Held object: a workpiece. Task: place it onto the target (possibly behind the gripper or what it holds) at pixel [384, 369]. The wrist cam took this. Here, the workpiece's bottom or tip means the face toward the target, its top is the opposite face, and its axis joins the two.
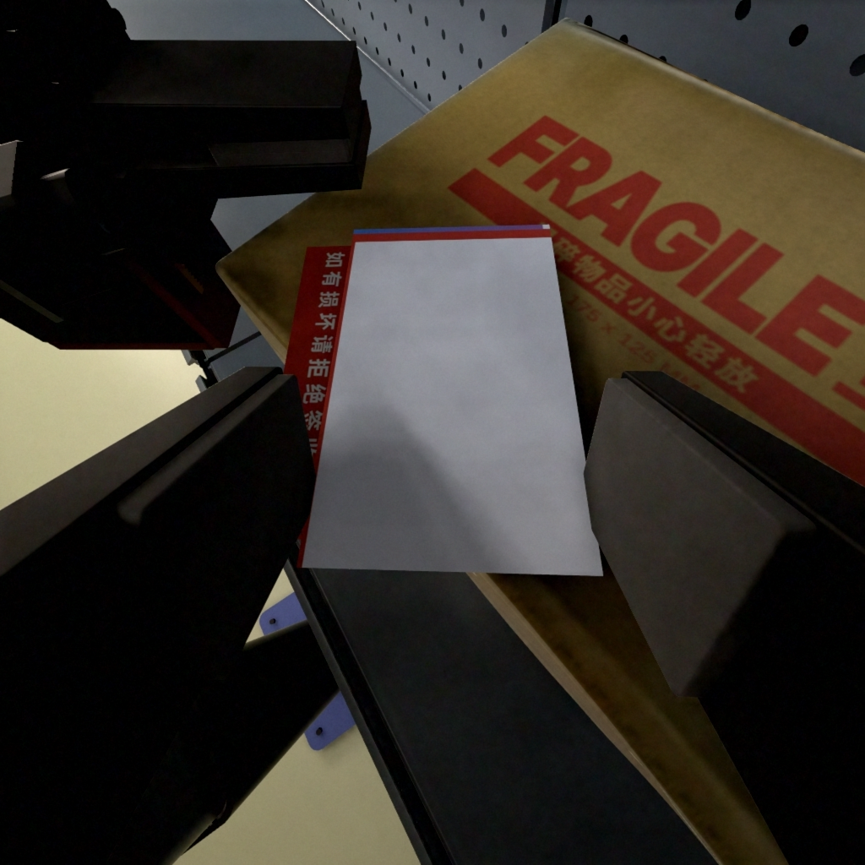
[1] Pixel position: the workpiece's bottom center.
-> (448, 361)
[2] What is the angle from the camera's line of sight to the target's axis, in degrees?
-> 32
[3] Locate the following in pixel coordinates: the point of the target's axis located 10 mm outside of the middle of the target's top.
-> (376, 347)
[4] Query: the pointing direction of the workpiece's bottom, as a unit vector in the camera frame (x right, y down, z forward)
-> [0.05, 0.40, 0.91]
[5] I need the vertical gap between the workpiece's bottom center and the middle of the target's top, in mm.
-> 8
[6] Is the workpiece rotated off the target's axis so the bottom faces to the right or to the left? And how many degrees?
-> 1 degree left
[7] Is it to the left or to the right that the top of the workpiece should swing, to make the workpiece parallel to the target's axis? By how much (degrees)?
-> 1 degree left
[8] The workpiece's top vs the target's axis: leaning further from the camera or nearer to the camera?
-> further
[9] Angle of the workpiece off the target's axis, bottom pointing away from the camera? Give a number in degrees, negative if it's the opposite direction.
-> -4
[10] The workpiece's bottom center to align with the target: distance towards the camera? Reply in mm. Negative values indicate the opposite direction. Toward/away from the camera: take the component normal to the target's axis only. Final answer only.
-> -6
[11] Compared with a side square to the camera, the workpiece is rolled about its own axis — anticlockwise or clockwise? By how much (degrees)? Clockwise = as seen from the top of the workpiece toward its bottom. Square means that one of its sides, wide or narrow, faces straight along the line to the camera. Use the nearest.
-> 1 degree clockwise
